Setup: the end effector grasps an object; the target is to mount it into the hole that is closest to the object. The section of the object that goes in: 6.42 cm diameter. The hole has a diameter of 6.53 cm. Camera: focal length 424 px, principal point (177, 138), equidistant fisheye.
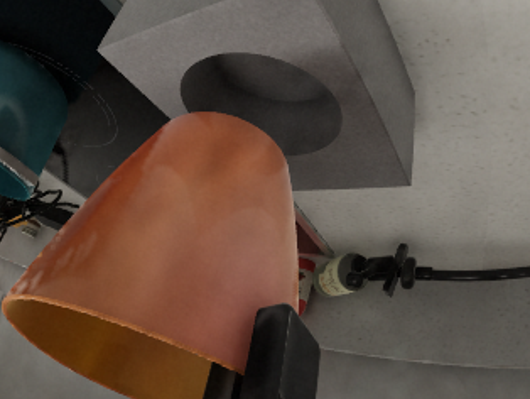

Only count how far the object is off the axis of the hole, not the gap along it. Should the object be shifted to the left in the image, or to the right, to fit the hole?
It should be shifted to the right.

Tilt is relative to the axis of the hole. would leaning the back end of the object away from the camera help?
yes
